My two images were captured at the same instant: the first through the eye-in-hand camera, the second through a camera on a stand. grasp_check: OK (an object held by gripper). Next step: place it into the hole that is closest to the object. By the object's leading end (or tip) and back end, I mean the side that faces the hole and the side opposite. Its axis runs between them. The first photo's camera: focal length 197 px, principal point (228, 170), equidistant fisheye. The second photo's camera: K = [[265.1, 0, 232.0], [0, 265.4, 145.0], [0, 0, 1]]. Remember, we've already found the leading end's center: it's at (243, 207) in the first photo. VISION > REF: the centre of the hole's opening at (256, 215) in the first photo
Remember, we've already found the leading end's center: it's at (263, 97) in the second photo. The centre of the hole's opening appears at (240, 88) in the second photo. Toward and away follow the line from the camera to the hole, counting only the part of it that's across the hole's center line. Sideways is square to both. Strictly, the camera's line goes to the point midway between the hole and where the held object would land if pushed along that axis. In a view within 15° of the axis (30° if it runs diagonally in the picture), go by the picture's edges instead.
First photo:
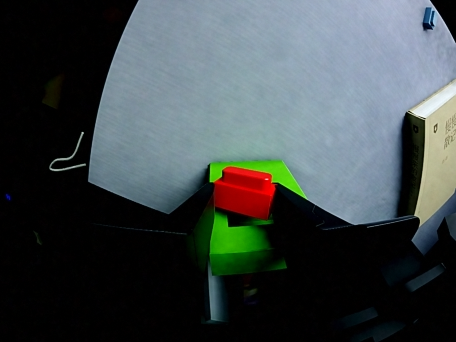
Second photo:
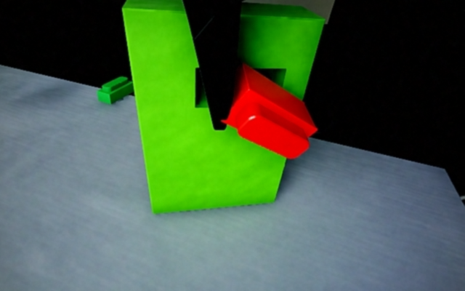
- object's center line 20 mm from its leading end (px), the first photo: (245, 175)
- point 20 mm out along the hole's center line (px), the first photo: (259, 187)
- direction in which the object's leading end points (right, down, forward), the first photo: [-0.02, 0.94, 0.34]
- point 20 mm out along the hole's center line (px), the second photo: (253, 116)
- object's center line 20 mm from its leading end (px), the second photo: (275, 136)
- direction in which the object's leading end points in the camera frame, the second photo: [-0.13, -0.74, 0.66]
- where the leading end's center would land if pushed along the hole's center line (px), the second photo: (258, 90)
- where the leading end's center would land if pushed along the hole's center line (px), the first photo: (243, 215)
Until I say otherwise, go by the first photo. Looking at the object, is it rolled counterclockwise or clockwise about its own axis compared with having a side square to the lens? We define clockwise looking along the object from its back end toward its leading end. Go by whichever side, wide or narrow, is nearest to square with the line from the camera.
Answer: clockwise
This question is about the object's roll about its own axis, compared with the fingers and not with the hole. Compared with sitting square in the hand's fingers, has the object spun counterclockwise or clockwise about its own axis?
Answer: clockwise
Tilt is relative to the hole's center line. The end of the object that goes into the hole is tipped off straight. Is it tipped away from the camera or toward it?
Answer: toward
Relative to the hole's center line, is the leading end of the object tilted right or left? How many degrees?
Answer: 0°
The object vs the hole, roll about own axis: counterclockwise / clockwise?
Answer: clockwise
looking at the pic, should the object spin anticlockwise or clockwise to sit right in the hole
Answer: anticlockwise
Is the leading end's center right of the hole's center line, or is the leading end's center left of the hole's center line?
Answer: left
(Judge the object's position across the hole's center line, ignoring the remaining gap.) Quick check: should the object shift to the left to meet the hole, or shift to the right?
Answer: It should shift to the right.
